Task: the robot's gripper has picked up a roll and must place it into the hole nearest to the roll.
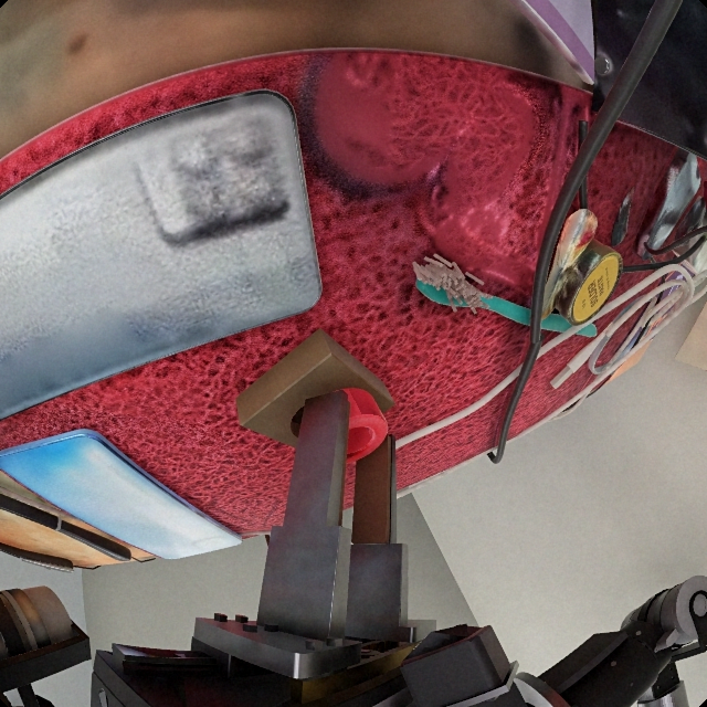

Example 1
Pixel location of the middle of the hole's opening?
(326, 419)

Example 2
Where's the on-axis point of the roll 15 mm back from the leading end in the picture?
(352, 441)

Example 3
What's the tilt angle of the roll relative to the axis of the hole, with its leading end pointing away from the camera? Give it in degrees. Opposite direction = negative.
3

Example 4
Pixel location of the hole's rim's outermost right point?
(360, 405)

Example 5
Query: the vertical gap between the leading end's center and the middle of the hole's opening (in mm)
1.5 mm

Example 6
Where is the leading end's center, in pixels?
(339, 414)

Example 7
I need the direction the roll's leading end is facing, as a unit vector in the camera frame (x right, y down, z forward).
[-0.36, -0.61, 0.71]

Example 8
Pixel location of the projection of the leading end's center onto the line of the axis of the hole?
(327, 422)

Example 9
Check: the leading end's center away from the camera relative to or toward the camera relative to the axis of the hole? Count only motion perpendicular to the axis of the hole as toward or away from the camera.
toward

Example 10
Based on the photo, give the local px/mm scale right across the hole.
2.3

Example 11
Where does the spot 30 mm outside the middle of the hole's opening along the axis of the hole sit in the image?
(350, 480)

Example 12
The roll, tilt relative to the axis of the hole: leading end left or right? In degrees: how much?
left, 2°

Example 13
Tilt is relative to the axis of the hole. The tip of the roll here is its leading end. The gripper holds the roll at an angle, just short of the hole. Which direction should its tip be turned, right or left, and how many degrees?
Right, 2 degrees

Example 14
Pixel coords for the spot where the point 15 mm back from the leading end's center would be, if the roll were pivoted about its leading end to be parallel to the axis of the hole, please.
(351, 443)

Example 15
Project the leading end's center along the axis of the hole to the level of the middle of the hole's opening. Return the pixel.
(338, 411)

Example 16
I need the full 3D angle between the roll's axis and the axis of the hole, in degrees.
4°
